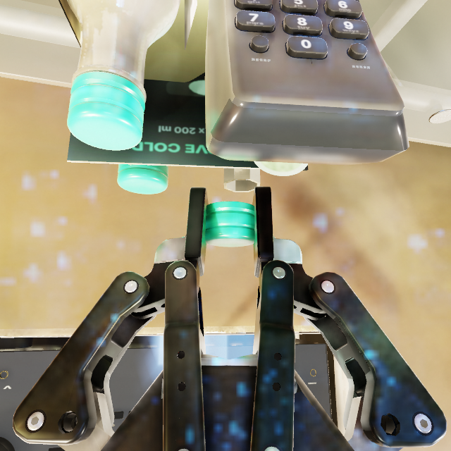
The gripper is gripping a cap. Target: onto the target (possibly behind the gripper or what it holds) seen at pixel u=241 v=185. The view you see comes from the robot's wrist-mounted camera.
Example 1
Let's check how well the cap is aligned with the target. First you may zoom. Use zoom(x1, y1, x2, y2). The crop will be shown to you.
zoom(170, 140, 290, 260)
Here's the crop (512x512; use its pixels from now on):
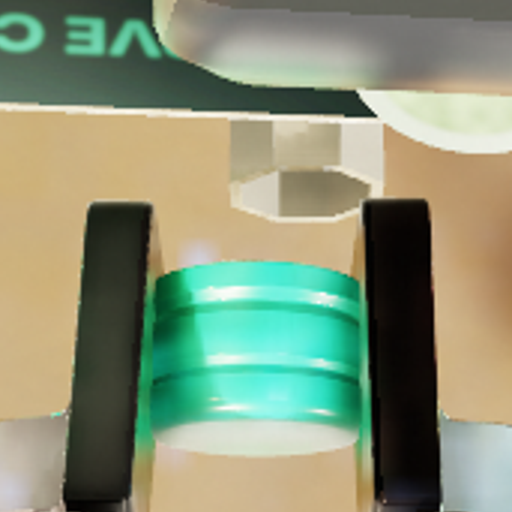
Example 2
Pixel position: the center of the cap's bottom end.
(256, 293)
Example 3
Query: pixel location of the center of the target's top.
(306, 195)
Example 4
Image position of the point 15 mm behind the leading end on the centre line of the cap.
(255, 424)
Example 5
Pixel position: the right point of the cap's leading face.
(368, 293)
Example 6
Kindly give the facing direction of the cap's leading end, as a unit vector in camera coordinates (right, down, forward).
[0.01, -0.97, 0.24]
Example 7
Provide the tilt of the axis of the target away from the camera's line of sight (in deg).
69°
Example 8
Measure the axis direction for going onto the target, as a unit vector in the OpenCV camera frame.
[0.01, -0.97, 0.24]
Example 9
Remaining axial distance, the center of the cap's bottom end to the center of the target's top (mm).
16.6 mm
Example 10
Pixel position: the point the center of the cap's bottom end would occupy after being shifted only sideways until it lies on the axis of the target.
(306, 323)
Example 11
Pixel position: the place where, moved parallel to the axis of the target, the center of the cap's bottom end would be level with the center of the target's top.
(256, 156)
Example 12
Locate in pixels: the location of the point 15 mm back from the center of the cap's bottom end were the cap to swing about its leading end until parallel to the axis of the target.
(255, 423)
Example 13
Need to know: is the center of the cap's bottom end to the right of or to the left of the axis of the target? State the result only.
Left
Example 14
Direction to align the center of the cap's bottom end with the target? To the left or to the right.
Right
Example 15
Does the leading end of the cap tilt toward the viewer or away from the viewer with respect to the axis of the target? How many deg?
Toward, 1°
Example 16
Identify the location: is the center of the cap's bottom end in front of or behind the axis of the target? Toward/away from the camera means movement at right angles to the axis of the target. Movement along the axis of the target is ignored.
In front
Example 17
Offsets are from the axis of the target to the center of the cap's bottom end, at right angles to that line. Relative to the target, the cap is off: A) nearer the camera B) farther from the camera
A
